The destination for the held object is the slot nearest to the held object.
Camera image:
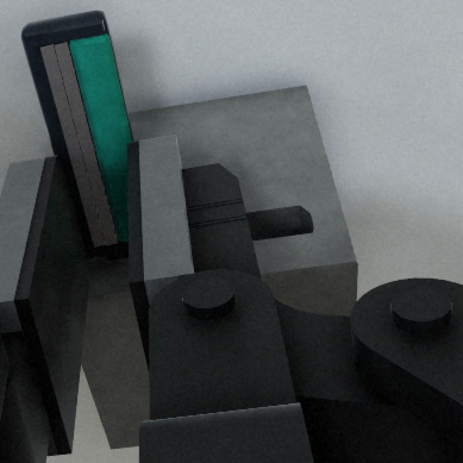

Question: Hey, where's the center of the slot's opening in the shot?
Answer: [130, 243]
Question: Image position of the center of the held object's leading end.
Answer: [118, 245]
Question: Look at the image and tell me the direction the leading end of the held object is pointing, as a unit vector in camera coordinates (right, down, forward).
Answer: [0.22, 0.79, 0.58]
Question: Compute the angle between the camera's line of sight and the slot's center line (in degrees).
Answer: 39
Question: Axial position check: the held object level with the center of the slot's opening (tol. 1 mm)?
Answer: No
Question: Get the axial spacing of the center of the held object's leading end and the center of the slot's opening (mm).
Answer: 4.2
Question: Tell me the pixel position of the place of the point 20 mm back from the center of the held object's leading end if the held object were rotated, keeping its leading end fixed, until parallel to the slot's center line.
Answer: [95, 154]
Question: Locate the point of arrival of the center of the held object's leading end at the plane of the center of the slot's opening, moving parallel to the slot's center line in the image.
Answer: [123, 262]
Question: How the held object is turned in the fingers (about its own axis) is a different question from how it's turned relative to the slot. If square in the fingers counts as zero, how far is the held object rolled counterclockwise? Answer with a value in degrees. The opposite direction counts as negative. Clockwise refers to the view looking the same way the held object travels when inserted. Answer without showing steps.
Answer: -1
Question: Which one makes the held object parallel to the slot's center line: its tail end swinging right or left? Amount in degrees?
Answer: 0°
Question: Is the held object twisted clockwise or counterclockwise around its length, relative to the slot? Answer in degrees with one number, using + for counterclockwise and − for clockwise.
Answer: -2
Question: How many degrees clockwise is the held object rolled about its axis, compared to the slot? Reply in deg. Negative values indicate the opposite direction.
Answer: +2
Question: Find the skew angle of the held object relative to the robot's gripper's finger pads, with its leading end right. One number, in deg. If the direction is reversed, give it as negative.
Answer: 0
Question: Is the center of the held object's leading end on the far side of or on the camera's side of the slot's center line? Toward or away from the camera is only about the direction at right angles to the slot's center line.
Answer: Camera's side
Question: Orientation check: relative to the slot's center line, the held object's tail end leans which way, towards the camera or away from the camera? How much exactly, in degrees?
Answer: 10° away
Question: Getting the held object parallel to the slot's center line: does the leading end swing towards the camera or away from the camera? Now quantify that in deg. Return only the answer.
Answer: 10° away
